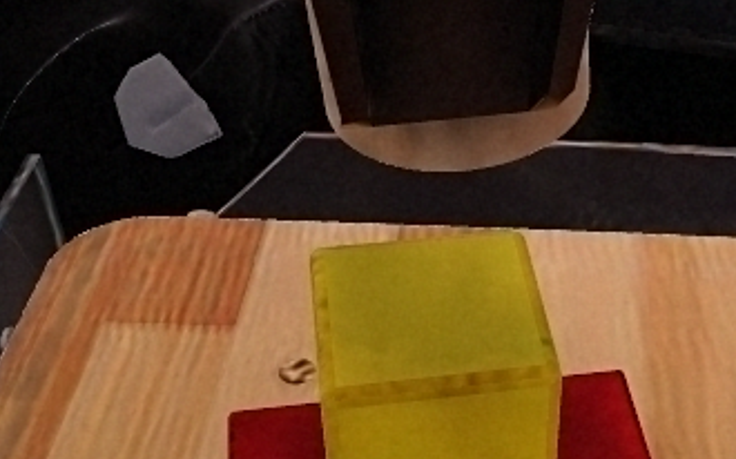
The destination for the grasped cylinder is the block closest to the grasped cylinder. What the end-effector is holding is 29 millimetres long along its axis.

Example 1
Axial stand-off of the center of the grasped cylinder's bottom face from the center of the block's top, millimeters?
32 mm

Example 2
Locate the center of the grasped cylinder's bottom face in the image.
[458, 96]

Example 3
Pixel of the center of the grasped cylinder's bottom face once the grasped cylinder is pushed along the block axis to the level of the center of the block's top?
[463, 310]

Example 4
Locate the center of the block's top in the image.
[430, 302]

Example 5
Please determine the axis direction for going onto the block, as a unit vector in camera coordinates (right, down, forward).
[-0.04, 0.76, 0.64]

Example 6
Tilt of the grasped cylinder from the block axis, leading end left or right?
Right

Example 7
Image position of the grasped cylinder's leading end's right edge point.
[589, 85]

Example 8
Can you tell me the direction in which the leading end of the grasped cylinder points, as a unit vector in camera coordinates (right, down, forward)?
[0.03, 0.76, 0.65]

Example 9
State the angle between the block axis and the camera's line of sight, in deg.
48°

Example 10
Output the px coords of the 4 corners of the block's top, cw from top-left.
[308, 244], [521, 222], [563, 366], [322, 396]

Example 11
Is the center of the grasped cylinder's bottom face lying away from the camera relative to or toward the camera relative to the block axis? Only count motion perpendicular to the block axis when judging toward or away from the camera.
Toward

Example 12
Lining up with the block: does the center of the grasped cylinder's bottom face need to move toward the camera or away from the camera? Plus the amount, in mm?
Away, 2 mm
